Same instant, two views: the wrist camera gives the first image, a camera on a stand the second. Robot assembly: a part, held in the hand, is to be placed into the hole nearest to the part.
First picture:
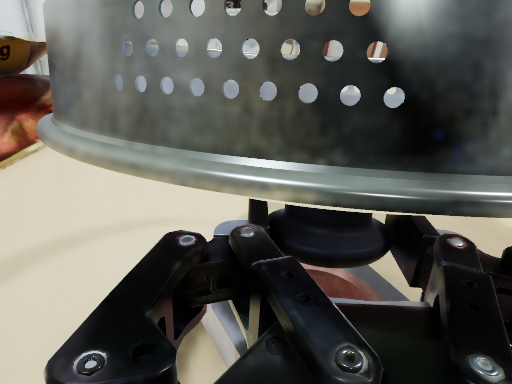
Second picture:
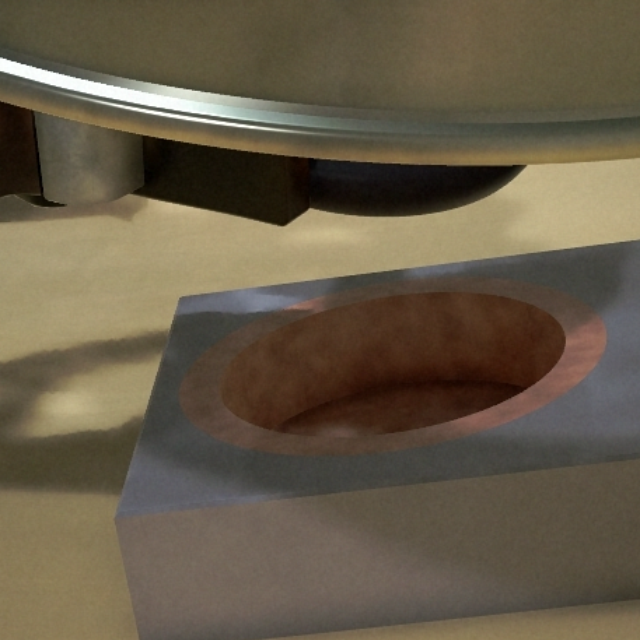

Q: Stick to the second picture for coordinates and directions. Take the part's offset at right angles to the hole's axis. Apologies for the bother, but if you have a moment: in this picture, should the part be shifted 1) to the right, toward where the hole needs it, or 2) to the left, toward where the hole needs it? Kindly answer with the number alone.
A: 2

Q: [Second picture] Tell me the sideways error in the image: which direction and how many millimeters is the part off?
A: Right, 2 mm

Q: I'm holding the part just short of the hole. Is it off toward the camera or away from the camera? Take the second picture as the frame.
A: It's off toward the camera.

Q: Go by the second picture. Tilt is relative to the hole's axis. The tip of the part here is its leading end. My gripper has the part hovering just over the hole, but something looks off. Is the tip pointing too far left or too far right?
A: Too far left.

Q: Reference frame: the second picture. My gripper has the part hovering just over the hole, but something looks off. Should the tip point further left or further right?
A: Further right.

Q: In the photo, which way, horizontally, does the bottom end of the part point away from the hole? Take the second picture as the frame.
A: Left

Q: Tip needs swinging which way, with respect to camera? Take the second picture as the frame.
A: Toward the camera.

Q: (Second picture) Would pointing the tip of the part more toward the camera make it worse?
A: No

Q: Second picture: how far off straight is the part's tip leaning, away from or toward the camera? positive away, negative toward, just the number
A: +8°
